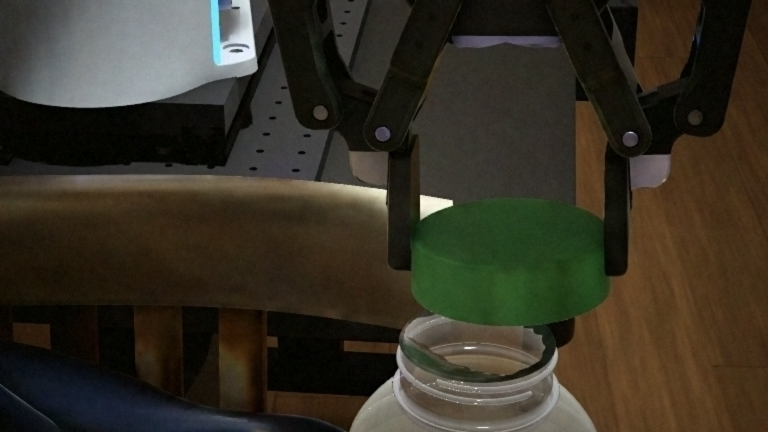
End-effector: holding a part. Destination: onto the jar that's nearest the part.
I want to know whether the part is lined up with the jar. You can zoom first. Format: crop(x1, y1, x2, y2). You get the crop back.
crop(340, 42, 730, 432)
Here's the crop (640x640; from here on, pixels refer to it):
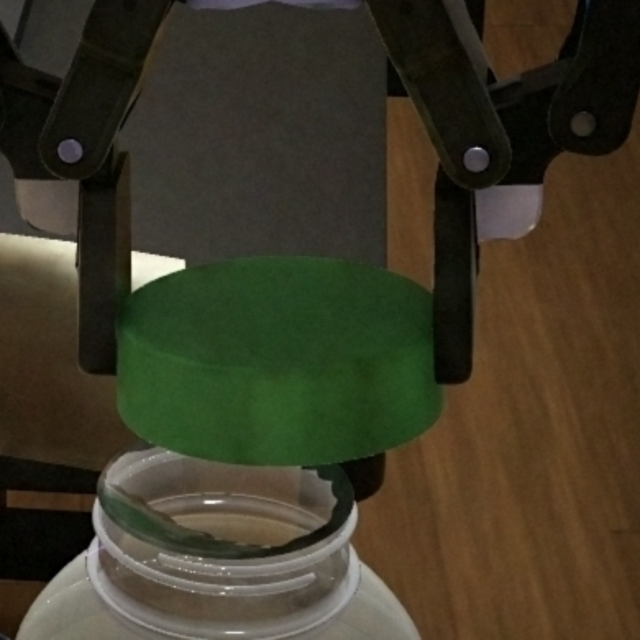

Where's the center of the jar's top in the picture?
[224, 487]

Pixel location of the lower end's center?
[280, 401]

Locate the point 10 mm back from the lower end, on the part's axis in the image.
[279, 351]

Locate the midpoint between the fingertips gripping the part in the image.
[282, 384]

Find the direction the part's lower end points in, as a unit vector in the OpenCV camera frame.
[0.04, 0.94, 0.34]

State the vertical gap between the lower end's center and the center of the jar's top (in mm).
18.8

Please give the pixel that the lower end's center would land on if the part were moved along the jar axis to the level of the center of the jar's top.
[276, 488]

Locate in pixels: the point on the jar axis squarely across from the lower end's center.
[227, 400]

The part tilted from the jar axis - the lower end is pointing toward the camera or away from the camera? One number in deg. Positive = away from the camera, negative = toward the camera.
-7

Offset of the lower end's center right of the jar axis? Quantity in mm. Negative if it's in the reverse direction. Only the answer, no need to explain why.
+9.8

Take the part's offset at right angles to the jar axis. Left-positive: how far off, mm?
-9.8 mm
